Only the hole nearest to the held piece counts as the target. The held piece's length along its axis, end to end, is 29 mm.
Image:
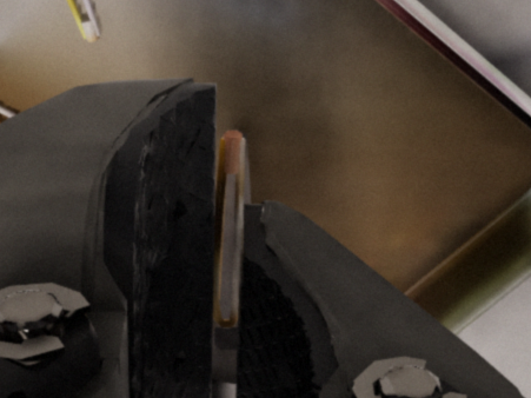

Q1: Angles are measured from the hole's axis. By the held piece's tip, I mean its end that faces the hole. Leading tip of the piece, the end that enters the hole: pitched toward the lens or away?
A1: Toward the lens

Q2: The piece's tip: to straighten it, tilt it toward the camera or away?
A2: Away, by 7.8°.

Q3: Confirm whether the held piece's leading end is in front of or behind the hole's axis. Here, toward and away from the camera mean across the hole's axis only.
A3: behind

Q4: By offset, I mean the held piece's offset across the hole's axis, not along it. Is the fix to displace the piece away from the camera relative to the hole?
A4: No

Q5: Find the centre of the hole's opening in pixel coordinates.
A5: [238, 338]

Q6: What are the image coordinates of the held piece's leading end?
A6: [225, 327]

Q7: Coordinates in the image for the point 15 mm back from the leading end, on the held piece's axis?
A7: [229, 231]

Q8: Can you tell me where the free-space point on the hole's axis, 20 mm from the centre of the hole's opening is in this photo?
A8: [246, 219]

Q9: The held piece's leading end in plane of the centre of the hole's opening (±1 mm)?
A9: yes

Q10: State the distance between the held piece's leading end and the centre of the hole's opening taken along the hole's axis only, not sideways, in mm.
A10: 0

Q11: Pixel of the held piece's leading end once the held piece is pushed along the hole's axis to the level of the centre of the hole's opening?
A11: [225, 328]

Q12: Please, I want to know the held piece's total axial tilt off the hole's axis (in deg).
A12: 7.8
